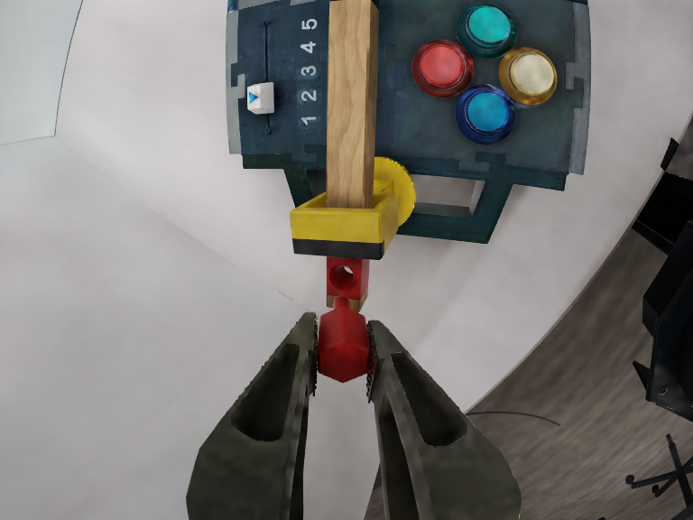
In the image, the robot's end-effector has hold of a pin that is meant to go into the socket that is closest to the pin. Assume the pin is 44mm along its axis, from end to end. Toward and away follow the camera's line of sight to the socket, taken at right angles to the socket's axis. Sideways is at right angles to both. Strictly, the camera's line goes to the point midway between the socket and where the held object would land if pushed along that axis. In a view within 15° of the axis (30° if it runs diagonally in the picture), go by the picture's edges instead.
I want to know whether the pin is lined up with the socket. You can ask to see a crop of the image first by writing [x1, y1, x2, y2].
[270, 250, 370, 350]
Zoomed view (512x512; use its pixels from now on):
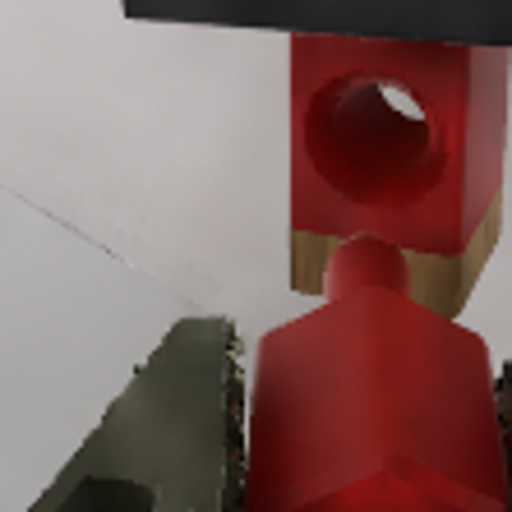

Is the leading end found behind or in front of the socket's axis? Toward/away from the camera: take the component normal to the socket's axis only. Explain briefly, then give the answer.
Leading end at (366,245), socket at (373,140)
Gap along the axis ≈ 3.4 mm
Pushed straight in, it lands at (378,226)
Its miss has a component of 67.4 px away from the viewer
Scale that way ≈ 9.84 px/mm
Offset = 67.4 / 9.84 = 6.8 mm
Final answer: Behind

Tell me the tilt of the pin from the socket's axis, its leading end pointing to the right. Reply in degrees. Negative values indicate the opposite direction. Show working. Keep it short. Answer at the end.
Leading end at (366,245)
30 mm back along its center line: (373,451)
If it were straight, that would be at (233,445)
The difference has a component of 116.8 px to the right
At about 14.24 px/mm, that's 116.8 / 14.24 = 8.2 mm
Its rear end leans asin(8.2 / 30) = 16° that way, so its leading end points to the left
Final answer: -16

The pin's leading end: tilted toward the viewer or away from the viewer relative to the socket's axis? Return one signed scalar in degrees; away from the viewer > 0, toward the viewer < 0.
+11

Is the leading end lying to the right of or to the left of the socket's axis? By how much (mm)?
Right, 4.6 mm

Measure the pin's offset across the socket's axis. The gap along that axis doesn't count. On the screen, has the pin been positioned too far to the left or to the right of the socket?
It has been positioned too far to the right.
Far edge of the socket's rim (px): (341,188)
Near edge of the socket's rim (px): (407,91)
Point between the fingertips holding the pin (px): (372,399)
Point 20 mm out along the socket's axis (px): (290,254)
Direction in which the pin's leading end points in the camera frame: [-0.03, -0.38, 0.92]
